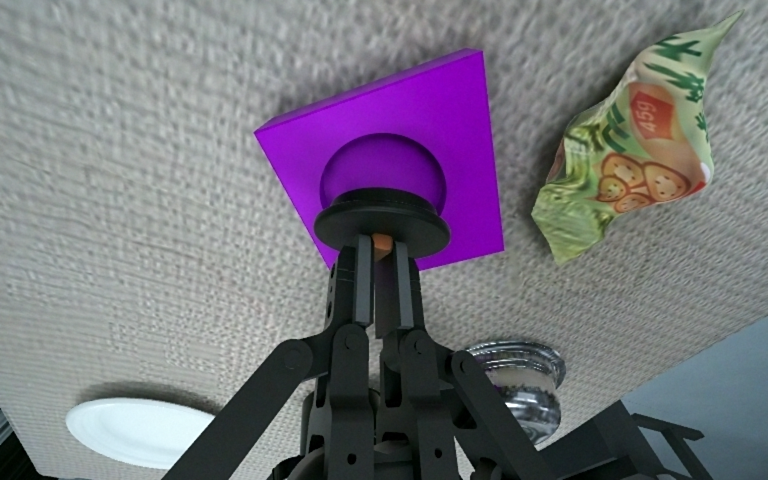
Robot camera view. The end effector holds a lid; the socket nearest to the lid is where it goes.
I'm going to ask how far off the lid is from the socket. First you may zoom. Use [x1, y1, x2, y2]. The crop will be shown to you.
[260, 60, 510, 310]
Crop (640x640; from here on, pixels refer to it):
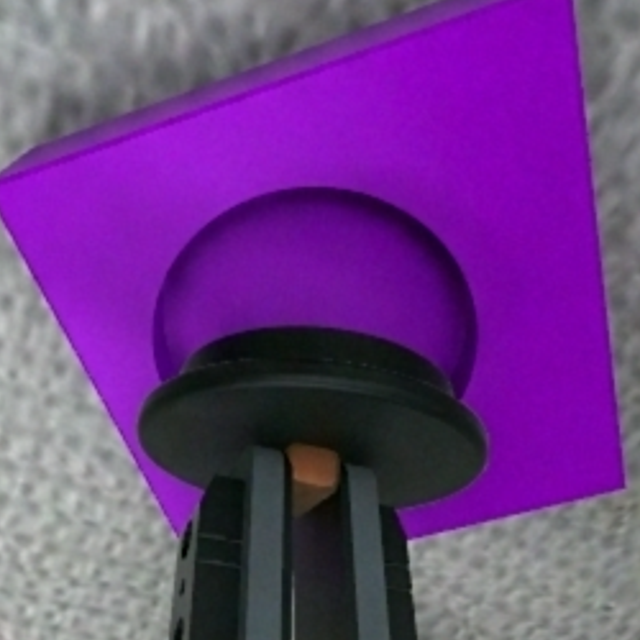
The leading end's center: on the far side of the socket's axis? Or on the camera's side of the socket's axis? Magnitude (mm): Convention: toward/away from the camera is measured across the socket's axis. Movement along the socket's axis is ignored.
Far side, 0.8 mm
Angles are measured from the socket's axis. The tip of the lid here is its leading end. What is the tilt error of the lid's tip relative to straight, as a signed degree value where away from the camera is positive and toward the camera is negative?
-34°
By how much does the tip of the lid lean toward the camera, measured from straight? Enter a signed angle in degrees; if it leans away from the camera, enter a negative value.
34°
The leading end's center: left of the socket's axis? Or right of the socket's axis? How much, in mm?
Right, 0.2 mm
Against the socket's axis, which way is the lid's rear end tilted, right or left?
Left
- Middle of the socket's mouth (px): (315, 352)
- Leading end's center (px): (316, 396)
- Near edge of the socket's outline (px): (315, 186)
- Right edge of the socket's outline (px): (476, 352)
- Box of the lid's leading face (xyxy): [180, 324, 453, 448]
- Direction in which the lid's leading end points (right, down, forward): [0.07, -0.93, 0.36]
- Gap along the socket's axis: 15.5 mm
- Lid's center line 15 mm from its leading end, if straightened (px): (316, 443)
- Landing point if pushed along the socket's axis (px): (316, 356)
